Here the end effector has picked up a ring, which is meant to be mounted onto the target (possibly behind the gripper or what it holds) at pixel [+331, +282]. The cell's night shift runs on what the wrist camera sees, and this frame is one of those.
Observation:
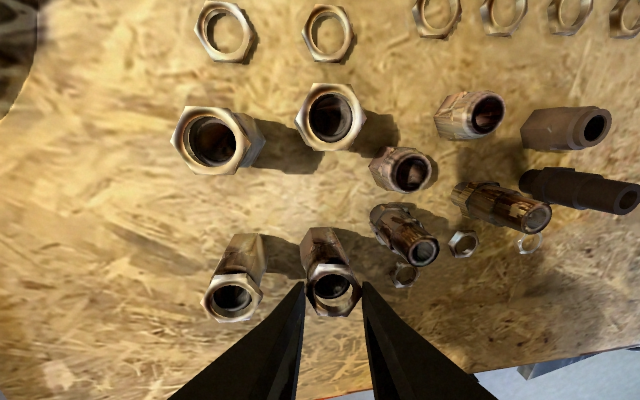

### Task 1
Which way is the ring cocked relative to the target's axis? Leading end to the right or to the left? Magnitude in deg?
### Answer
8° right
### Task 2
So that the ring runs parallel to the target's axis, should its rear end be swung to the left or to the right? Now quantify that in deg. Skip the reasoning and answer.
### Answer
8° right
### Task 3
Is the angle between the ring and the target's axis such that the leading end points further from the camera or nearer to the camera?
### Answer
Further
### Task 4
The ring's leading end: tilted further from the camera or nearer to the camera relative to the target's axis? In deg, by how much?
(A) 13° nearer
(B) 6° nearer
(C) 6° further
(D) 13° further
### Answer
D
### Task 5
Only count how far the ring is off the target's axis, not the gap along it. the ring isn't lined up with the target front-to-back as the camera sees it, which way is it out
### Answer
forward, toward the camera
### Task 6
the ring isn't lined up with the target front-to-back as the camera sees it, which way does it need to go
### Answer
back, away from the camera
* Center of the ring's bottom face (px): [333, 288]
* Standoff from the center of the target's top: 6.3 mm
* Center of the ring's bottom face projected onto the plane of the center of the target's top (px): [330, 280]
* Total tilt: 15°
